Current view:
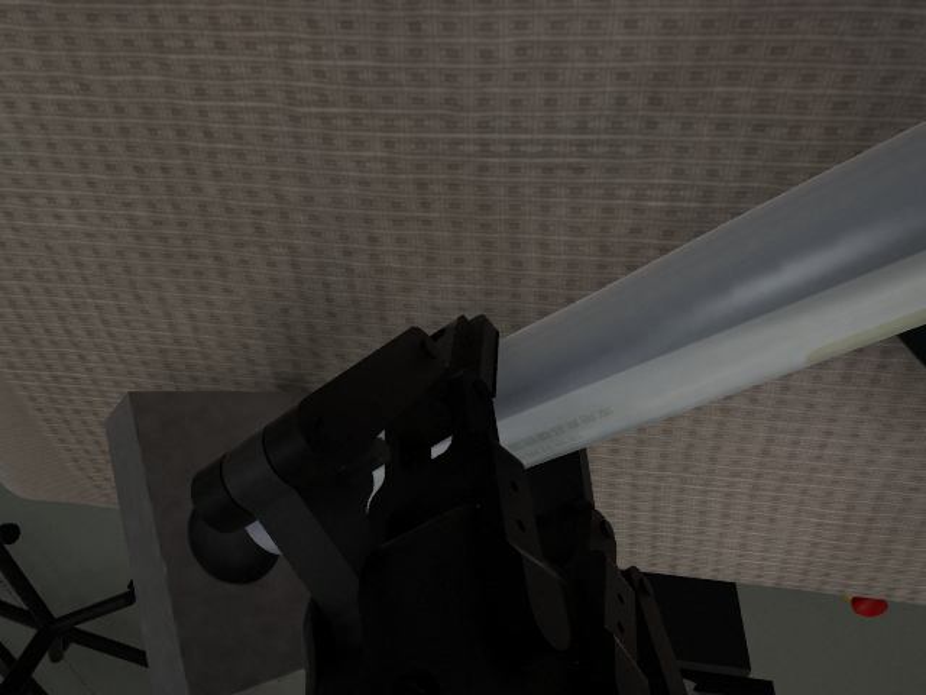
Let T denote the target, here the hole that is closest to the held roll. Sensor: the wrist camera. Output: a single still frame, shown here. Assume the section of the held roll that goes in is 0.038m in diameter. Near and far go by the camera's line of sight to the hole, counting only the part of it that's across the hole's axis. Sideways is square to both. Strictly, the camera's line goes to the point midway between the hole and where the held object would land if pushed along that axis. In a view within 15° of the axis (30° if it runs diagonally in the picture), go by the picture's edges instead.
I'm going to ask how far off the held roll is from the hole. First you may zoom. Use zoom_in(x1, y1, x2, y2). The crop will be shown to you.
zoom_in(150, 440, 380, 670)
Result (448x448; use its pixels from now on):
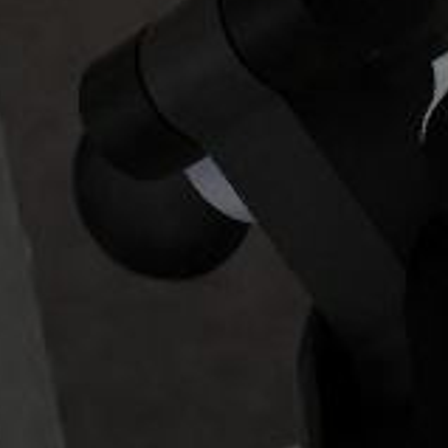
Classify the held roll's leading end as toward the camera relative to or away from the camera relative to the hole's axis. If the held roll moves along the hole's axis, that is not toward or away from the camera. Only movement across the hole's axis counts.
Away
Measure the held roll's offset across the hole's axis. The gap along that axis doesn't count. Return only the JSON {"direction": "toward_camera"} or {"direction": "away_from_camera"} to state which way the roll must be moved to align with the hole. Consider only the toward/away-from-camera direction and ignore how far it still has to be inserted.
{"direction": "toward_camera"}
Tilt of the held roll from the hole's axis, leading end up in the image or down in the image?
Up
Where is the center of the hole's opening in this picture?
(168, 181)
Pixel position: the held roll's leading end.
(251, 127)
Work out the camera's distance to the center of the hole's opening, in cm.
28.5 cm
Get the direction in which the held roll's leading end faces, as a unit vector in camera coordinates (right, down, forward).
[-0.75, 0.39, 0.54]
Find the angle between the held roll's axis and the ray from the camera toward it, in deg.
38.4°
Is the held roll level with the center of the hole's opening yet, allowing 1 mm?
No
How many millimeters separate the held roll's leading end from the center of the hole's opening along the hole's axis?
17.8 mm
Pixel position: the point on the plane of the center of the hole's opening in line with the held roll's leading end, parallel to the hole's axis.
(208, 161)
